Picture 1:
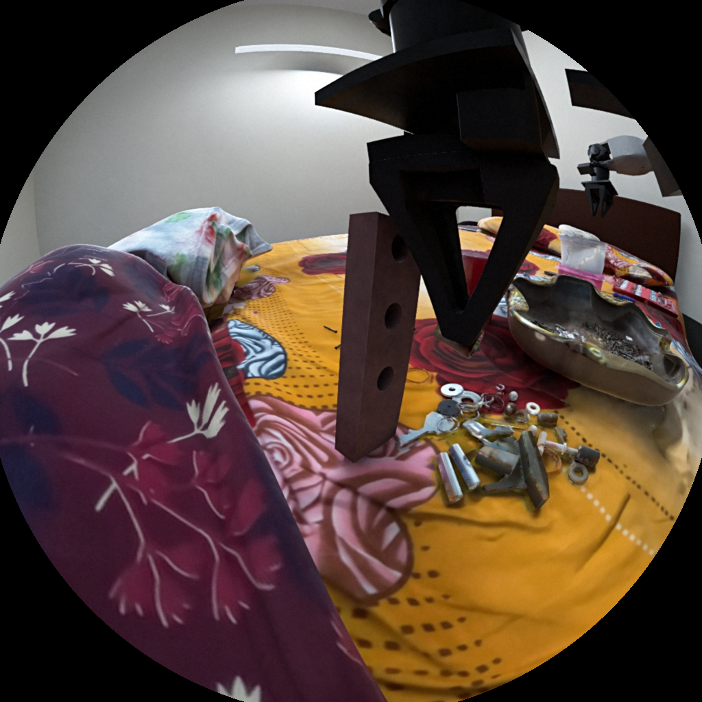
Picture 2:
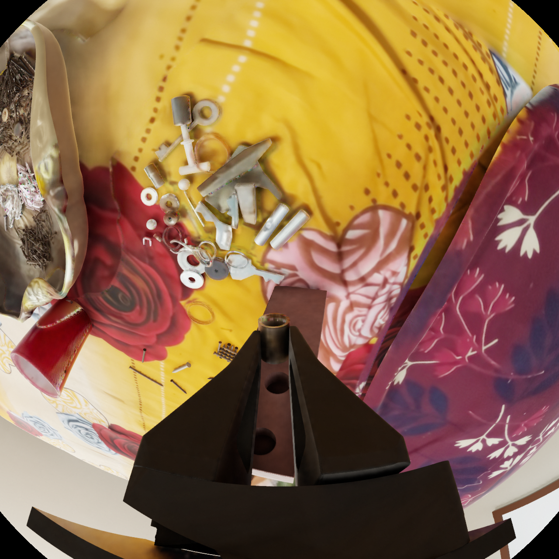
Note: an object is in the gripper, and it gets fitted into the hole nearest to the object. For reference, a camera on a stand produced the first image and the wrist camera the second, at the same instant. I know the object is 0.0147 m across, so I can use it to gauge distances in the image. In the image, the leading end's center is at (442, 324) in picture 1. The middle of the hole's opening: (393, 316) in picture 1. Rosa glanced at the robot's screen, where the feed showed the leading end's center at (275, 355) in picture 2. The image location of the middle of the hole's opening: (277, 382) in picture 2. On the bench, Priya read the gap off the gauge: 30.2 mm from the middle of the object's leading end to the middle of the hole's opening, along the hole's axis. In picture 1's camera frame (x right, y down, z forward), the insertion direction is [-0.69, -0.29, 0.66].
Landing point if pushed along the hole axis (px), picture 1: (393, 312)

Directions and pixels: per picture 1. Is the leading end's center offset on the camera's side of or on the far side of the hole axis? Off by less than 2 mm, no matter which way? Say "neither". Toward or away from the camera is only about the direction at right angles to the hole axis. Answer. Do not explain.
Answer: neither

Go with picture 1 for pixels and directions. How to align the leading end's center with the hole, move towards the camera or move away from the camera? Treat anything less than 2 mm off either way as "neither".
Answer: neither
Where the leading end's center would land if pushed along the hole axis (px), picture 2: (276, 386)

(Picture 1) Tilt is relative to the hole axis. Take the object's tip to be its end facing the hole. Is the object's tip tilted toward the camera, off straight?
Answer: Yes.

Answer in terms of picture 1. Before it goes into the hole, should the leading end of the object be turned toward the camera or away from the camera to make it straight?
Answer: away
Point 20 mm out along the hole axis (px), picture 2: (276, 362)
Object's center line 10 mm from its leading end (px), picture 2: (274, 338)
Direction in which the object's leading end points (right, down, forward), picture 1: [-0.69, -0.52, 0.51]

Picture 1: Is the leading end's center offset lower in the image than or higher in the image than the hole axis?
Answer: Higher

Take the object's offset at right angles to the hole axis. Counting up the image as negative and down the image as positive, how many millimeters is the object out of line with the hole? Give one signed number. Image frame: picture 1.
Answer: -3 mm

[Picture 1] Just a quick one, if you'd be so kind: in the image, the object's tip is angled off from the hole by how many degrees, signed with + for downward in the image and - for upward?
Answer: -13.9°

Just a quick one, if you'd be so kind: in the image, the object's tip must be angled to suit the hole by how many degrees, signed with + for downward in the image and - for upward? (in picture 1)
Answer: +13.9°
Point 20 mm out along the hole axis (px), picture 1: (424, 325)
